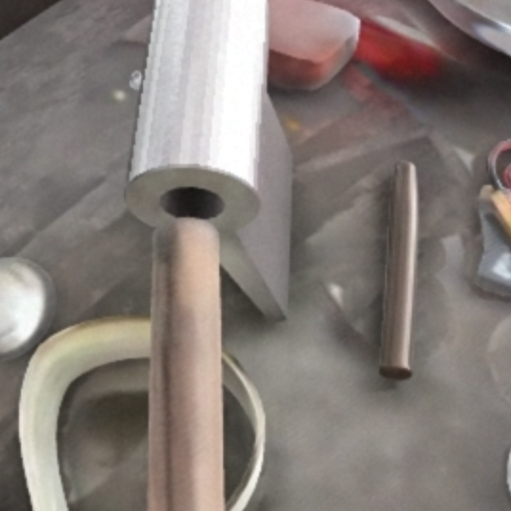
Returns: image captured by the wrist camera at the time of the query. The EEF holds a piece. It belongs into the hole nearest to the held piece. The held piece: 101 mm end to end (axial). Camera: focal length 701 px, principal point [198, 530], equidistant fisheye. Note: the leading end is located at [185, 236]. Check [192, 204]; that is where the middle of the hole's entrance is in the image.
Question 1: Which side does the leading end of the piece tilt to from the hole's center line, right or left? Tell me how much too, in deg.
4° left
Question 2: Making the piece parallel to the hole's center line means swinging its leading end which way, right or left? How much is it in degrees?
4° right
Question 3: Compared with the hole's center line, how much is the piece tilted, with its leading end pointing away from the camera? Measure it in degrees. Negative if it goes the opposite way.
8
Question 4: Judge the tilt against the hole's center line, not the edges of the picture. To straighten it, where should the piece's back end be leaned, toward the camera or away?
It should be leaned away from the camera.
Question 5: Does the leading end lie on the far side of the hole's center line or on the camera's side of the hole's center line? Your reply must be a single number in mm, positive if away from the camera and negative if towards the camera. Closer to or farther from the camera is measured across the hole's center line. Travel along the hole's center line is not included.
-5.7
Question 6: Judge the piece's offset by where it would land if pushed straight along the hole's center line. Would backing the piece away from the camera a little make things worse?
No
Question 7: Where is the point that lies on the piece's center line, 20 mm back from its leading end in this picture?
[185, 338]
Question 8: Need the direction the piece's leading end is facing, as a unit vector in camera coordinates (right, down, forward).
[-0.01, -0.98, 0.21]
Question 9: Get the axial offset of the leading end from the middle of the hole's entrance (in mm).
10.0
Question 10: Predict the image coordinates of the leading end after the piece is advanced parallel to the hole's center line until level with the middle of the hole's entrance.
[190, 187]
